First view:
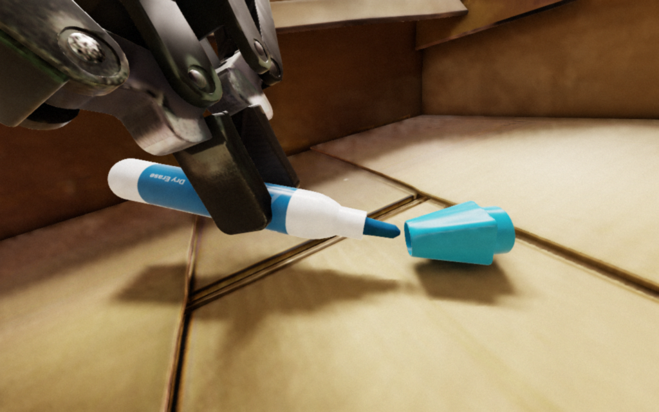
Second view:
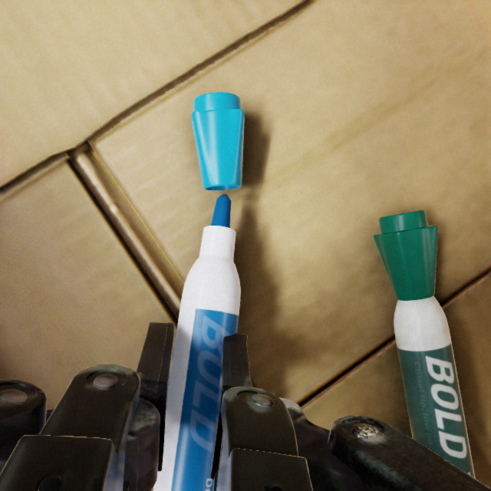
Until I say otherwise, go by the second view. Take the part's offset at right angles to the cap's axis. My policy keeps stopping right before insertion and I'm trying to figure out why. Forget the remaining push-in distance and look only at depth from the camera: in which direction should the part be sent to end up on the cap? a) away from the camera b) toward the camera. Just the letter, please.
a

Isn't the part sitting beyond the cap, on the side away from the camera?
No

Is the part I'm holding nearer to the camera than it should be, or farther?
It's nearer than it should be.

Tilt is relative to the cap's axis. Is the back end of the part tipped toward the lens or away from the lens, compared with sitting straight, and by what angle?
Toward the lens, 15°

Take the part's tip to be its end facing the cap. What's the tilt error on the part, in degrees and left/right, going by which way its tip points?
10° right
